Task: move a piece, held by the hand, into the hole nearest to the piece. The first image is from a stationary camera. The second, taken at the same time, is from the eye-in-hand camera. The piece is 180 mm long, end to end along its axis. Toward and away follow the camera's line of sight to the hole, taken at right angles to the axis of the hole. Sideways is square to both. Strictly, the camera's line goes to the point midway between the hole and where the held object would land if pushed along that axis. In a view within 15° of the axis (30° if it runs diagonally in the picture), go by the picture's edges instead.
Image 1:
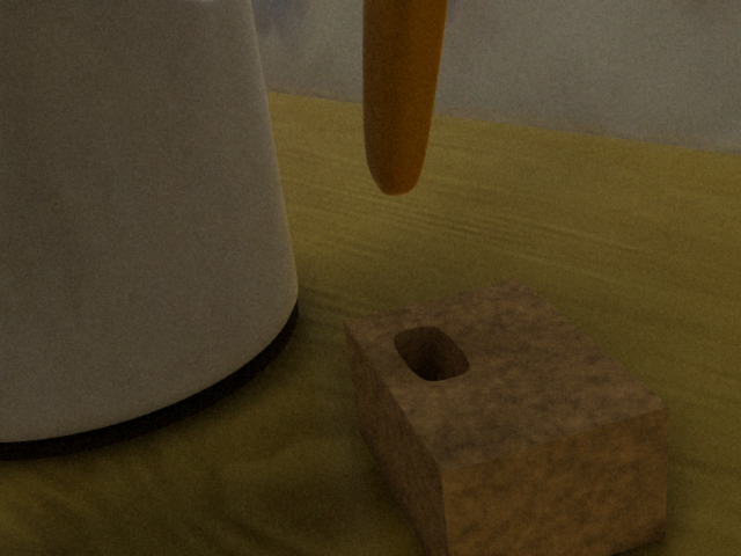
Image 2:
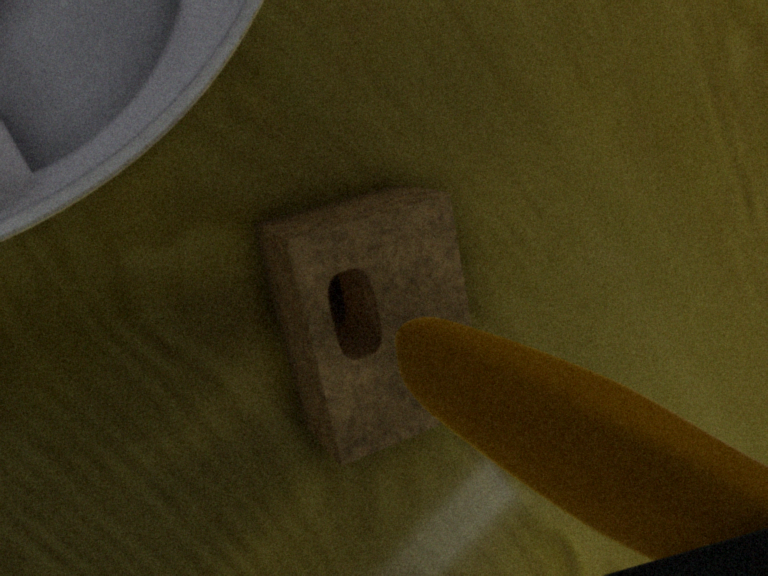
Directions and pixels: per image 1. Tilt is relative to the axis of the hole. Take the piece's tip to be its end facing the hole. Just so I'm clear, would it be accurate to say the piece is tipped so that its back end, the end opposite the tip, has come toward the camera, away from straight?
Yes

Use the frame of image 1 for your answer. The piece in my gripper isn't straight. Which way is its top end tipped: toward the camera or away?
Toward the camera.

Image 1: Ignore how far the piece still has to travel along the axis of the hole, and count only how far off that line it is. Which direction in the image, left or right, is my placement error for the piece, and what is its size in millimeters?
Left, 4 mm

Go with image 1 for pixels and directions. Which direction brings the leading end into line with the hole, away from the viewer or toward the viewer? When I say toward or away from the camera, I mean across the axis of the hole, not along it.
toward

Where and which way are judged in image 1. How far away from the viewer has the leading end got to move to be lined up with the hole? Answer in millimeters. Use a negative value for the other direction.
-2

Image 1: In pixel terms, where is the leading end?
(390,189)

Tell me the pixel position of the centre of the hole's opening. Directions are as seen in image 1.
(430,352)

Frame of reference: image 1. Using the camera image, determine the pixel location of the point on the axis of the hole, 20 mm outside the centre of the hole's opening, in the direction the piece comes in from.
(420,263)

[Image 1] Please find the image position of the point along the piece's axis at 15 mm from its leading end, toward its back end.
(395,112)

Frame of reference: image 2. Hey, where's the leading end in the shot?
(404,349)

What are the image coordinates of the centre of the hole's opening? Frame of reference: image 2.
(355,314)

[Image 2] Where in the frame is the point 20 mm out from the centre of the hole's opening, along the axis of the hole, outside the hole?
(390,336)

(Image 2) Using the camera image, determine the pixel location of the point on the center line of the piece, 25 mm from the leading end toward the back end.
(493,396)

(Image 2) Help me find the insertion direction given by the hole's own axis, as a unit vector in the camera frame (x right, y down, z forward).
[-0.41, -0.19, 0.89]

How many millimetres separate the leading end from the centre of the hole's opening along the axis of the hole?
35 mm

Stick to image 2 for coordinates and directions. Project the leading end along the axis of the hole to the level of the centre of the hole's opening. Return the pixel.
(339,309)

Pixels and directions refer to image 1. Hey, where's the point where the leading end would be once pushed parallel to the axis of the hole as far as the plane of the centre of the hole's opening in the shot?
(409,350)

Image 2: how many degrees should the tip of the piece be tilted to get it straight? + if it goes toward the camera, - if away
-10°

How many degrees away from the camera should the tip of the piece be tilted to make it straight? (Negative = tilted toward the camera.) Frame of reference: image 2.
10°
